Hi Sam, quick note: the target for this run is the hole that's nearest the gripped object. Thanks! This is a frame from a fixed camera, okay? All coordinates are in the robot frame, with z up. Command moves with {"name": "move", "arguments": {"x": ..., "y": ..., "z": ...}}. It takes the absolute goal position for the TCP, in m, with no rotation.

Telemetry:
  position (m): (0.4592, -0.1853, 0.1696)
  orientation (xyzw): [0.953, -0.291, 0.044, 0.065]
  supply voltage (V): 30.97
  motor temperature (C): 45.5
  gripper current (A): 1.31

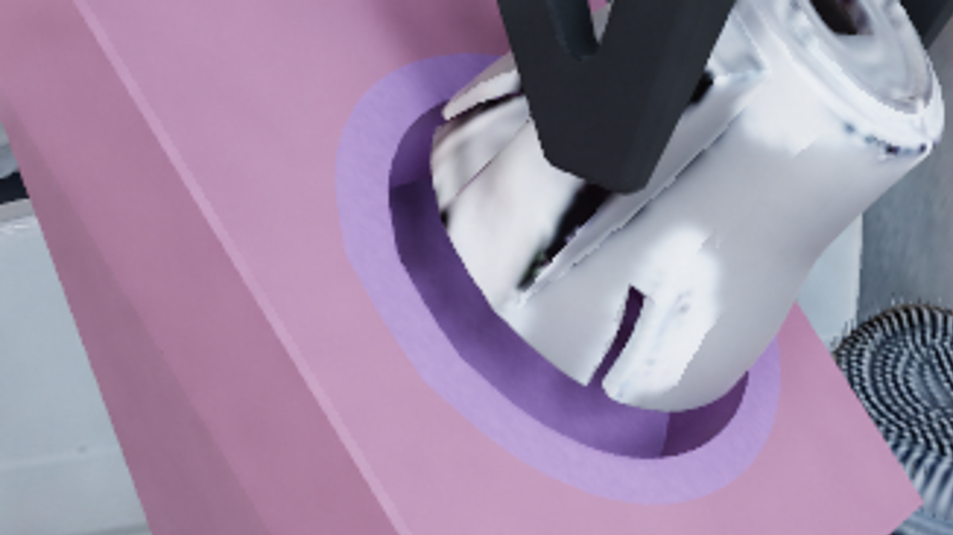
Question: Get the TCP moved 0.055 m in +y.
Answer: {"name": "move", "arguments": {"x": 0.4592, "y": -0.1303, "z": 0.1696}}
